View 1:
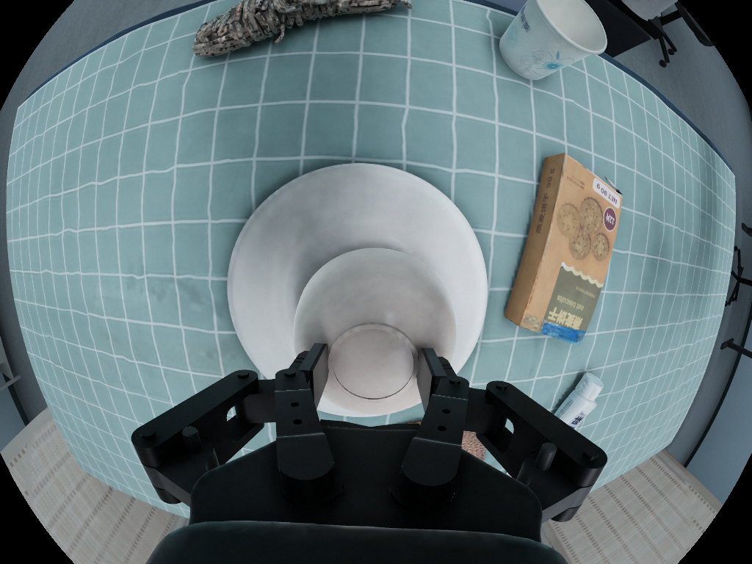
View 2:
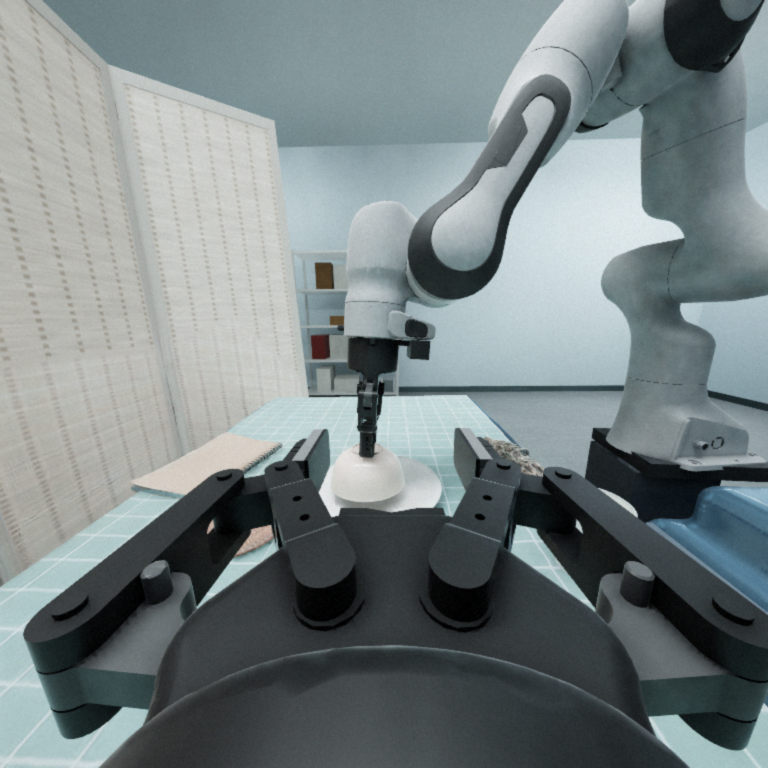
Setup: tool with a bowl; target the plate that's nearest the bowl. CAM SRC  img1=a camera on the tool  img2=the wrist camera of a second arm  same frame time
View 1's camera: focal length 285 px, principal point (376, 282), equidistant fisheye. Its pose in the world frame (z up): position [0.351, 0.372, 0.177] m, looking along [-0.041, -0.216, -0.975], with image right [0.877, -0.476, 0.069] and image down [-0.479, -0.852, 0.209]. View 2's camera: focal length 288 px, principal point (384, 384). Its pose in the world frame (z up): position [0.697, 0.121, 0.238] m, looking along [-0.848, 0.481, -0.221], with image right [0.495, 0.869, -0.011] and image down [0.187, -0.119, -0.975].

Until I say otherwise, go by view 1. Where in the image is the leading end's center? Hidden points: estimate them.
(375, 328)
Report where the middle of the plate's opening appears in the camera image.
(358, 304)
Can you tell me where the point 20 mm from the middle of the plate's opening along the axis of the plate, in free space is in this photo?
(359, 312)
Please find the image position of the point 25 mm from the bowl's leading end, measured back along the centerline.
(374, 342)
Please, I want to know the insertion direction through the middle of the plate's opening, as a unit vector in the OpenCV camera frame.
[-0.07, -0.21, 0.98]
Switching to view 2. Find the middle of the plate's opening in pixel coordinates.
(378, 483)
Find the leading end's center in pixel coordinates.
(367, 482)
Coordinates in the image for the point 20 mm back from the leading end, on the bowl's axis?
(367, 470)
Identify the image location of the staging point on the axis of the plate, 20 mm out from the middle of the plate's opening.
(377, 472)
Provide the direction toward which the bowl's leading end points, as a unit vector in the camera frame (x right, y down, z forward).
[0.01, 0.99, 0.14]
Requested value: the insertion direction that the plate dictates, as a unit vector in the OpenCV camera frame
[0.01, 0.98, 0.22]
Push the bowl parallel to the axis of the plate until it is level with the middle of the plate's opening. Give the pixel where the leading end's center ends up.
(367, 487)
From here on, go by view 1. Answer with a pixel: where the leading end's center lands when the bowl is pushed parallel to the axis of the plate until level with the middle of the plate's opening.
(374, 324)
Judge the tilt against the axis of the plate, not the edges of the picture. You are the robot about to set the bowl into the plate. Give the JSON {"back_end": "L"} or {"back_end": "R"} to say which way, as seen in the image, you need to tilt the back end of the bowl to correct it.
{"back_end": "R"}
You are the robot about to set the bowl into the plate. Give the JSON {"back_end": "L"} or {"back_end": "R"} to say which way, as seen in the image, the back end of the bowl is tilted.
{"back_end": "L"}
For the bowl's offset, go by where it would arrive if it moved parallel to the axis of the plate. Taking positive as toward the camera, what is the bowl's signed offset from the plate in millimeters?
-17.3 mm
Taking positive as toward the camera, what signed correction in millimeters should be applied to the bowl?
+17.3 mm
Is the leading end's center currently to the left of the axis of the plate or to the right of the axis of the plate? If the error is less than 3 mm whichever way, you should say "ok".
Right
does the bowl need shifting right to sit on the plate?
no
